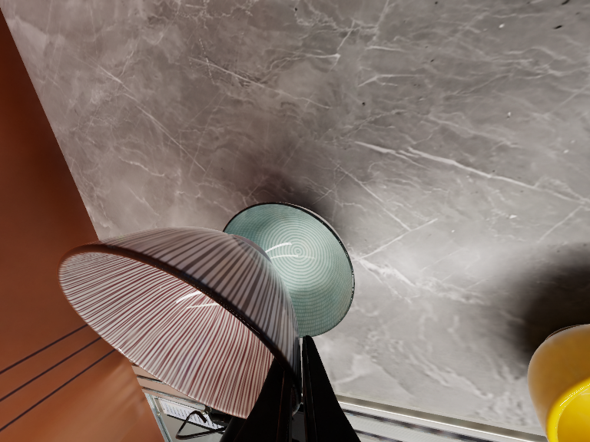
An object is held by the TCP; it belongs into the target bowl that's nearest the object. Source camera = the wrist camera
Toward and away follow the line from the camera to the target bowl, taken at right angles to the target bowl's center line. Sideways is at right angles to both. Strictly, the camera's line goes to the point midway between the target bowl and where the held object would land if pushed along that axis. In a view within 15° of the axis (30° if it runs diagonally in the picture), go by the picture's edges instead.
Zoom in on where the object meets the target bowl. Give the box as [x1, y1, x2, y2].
[130, 20, 450, 340]
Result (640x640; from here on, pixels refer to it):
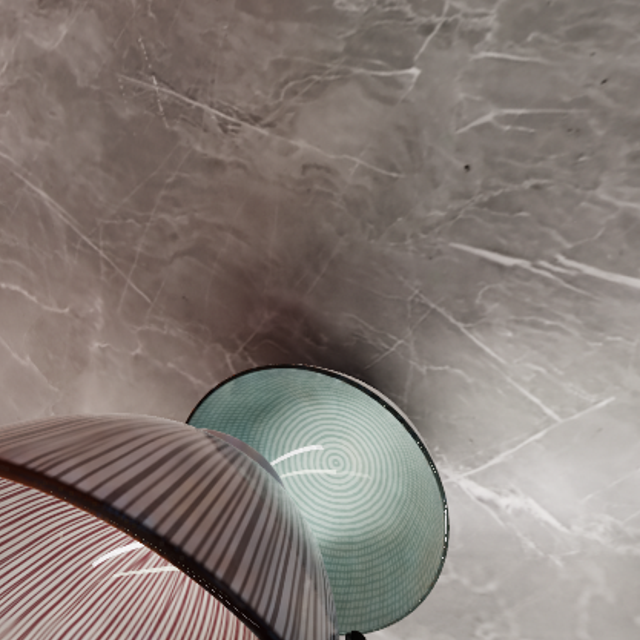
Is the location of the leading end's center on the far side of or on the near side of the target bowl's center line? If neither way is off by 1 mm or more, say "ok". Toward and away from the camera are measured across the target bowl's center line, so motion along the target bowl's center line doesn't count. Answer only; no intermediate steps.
Far side
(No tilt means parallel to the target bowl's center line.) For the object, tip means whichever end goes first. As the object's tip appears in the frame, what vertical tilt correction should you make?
Tip tilted down
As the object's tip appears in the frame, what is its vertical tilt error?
Tip tilted up
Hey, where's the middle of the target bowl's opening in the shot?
x=296, y=509
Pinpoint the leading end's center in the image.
x=223, y=487
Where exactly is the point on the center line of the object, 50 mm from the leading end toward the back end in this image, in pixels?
x=118, y=623
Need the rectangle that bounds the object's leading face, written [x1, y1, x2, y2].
[160, 426, 290, 538]
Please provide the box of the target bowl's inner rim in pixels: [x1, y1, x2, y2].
[181, 369, 442, 632]
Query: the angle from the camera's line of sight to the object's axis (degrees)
52°
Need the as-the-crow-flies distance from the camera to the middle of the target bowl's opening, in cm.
15.7 cm
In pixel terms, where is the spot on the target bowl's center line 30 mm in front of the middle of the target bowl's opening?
x=257, y=556
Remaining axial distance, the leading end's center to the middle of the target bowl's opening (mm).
18.8 mm
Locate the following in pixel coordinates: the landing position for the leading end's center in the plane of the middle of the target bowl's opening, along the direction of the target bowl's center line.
x=251, y=466
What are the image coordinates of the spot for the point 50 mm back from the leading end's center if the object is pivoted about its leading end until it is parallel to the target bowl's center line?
x=97, y=581
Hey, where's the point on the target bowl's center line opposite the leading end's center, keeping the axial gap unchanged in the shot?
x=274, y=536
